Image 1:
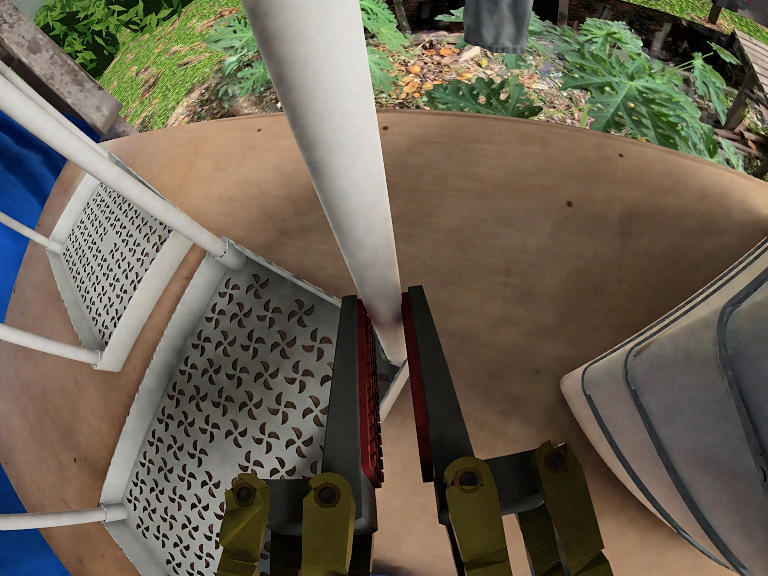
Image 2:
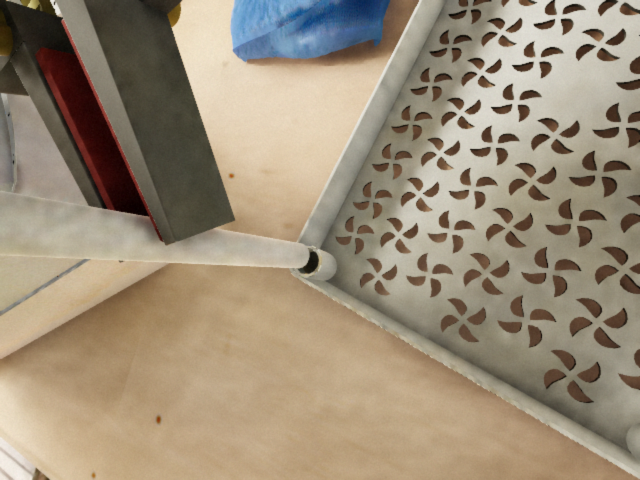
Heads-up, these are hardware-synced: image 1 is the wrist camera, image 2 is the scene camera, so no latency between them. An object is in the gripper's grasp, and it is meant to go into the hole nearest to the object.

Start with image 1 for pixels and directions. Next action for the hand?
Swing the object's back end 9.0 degrees left and 4.1 degrees down in the image, pivoting on its leading end. Shift the object 2.5 mm left and 2.4 mm up in the image. Then guide it straight in.
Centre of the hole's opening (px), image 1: (393,347)
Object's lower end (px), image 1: (397,351)
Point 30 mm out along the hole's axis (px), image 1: (378,338)
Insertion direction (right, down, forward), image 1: [0.25, 0.30, 0.92]
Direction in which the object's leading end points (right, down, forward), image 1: [0.09, 0.38, 0.92]
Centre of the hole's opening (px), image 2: (306,261)
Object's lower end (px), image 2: (299,255)
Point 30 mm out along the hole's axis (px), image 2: (277,251)
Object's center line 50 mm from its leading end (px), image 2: (218,246)
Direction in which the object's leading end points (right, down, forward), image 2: [0.49, 0.11, 0.86]
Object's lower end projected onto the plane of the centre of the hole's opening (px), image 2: (301,256)
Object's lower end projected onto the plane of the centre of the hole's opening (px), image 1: (398,352)
